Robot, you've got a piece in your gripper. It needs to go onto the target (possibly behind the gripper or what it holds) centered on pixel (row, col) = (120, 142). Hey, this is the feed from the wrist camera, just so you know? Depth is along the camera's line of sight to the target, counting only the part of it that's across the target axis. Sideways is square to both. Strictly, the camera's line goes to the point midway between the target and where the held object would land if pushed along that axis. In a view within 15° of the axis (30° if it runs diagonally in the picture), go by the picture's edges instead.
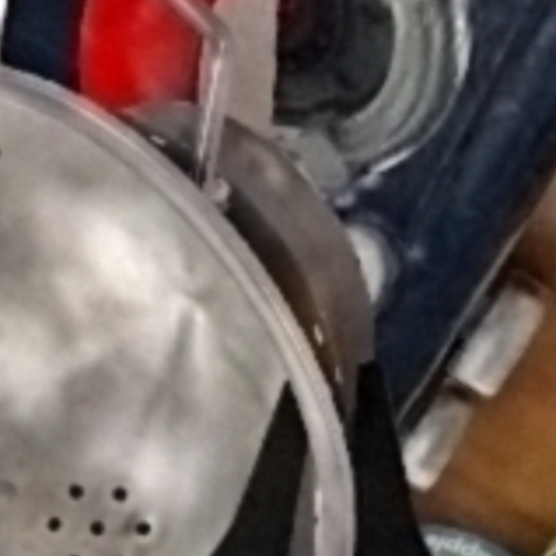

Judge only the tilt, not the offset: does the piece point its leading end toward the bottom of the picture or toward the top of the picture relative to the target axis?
Down

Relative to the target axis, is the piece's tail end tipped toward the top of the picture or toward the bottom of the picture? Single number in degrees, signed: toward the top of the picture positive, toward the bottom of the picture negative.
8

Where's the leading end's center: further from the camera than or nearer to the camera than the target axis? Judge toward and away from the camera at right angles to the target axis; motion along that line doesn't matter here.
Nearer

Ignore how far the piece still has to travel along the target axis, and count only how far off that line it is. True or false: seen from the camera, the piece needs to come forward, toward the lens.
False

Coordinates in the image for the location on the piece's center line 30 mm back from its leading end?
x=87, y=374

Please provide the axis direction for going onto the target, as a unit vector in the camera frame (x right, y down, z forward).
[0.48, -0.60, 0.64]

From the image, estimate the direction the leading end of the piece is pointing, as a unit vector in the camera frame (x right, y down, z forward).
[0.53, -0.47, 0.71]

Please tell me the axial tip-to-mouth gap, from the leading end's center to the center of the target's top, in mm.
23.6 mm

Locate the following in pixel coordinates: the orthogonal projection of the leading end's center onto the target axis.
x=60, y=194

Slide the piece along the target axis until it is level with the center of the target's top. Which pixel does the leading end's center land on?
x=287, y=199

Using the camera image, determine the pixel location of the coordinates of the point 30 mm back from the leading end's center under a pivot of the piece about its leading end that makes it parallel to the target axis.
x=100, y=402
